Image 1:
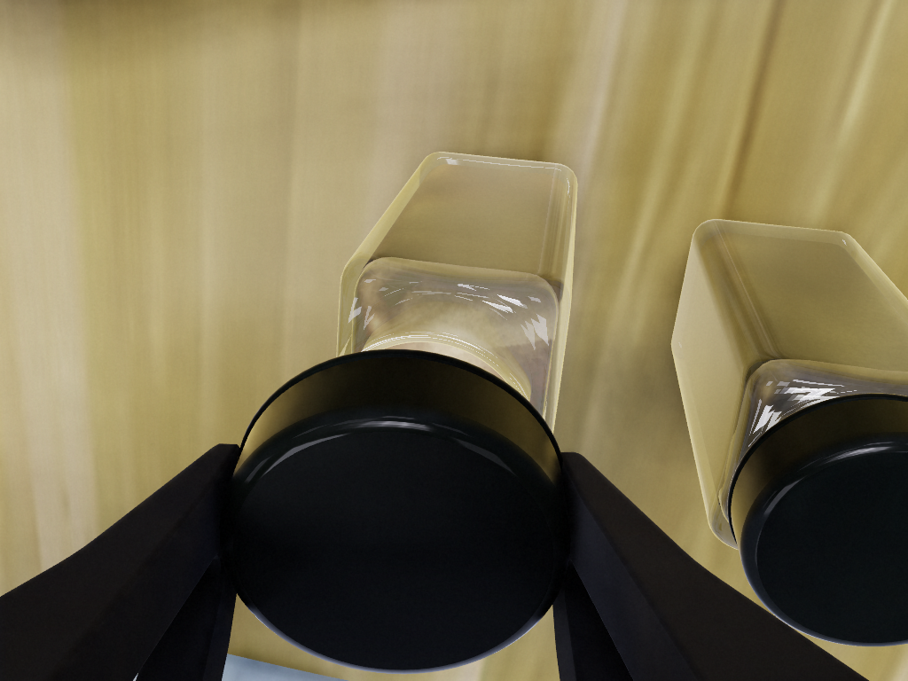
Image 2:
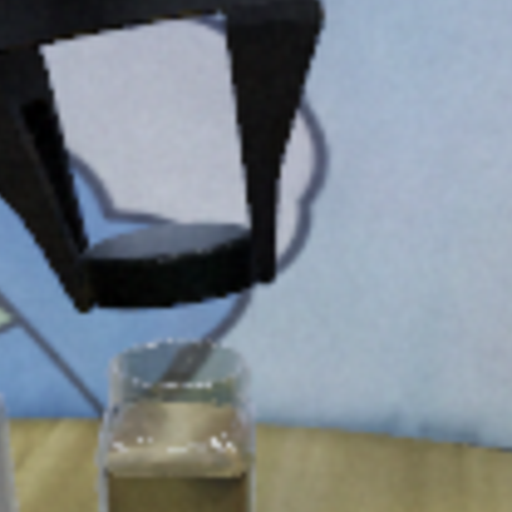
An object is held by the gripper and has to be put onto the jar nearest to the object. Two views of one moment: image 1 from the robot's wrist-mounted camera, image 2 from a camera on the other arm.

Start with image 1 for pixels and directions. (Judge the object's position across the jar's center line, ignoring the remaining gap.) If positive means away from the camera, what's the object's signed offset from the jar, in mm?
-6.7 mm
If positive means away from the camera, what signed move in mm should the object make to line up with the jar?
+6.7 mm
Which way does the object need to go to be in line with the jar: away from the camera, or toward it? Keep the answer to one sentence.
It needs to go away from the camera.
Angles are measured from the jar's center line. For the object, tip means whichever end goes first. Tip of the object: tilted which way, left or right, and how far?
7.6° to the left
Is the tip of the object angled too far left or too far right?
Too far left
